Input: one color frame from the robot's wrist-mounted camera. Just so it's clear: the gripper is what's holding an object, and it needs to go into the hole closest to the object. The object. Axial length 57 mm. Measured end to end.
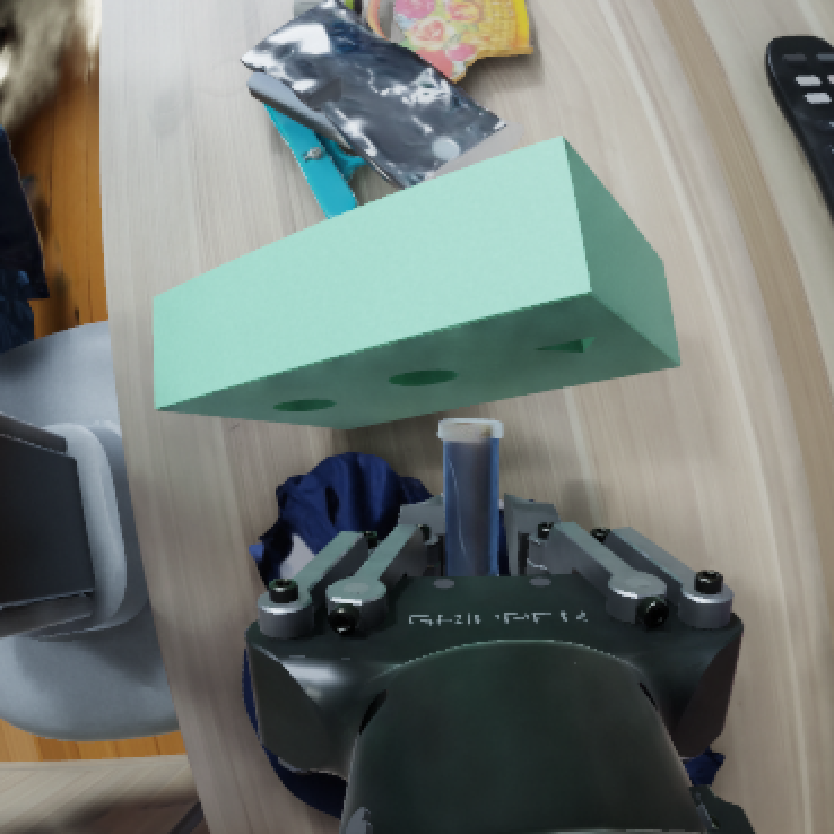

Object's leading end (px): (470, 420)
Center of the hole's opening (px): (423, 378)
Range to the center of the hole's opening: 23.1 cm
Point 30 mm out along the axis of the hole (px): (432, 468)
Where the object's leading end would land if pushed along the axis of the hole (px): (464, 370)
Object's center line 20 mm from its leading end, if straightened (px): (476, 482)
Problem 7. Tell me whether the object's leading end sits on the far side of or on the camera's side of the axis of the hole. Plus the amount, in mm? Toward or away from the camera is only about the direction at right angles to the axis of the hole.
Unclear from this view: somewhere between 17.0 mm to the camera's side and 1.0 mm to the camera's side. I'd look again from closer, or from another side.
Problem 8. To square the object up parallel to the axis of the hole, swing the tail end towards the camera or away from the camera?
Towards
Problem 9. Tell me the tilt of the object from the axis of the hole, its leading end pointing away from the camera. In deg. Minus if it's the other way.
-12
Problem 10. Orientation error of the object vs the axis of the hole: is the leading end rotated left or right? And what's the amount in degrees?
7° right
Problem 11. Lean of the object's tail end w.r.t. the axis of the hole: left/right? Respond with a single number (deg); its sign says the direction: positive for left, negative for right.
7
